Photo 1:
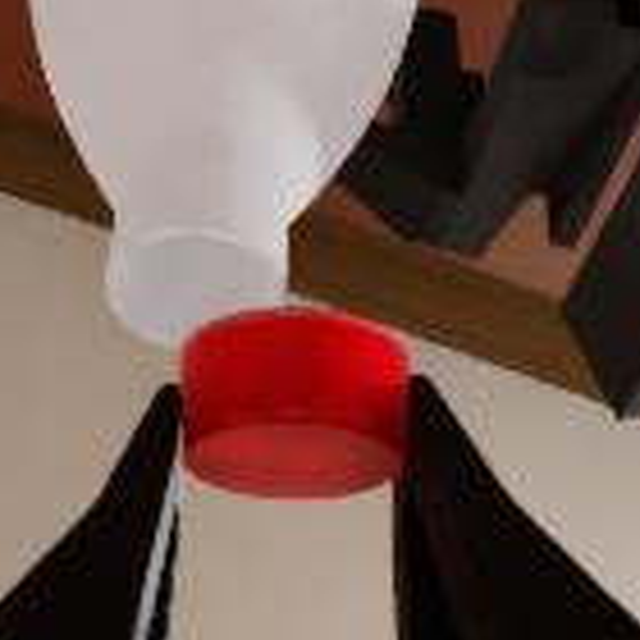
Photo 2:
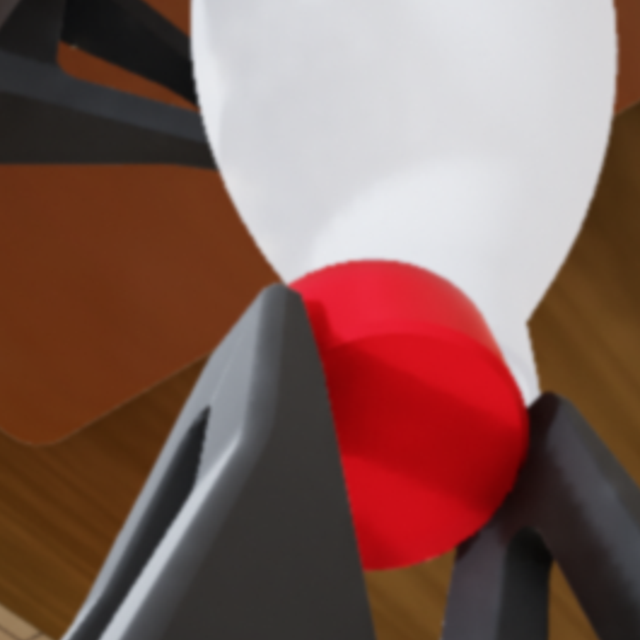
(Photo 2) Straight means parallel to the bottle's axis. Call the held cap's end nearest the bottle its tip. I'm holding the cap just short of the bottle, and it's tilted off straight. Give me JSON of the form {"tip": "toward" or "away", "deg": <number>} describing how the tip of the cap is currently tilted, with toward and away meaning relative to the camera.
{"tip": "away", "deg": 12}

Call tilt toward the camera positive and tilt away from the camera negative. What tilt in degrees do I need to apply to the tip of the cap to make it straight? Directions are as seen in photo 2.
+12°

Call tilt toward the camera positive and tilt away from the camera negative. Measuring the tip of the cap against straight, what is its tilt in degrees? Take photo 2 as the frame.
-12°

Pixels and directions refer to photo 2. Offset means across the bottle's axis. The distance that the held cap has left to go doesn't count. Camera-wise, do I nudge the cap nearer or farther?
farther

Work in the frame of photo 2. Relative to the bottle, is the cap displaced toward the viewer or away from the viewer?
Toward the viewer

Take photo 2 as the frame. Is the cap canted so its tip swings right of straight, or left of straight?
Left

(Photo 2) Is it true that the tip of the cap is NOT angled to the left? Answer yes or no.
no

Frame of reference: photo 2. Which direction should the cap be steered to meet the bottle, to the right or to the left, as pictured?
It should be steered to the right.
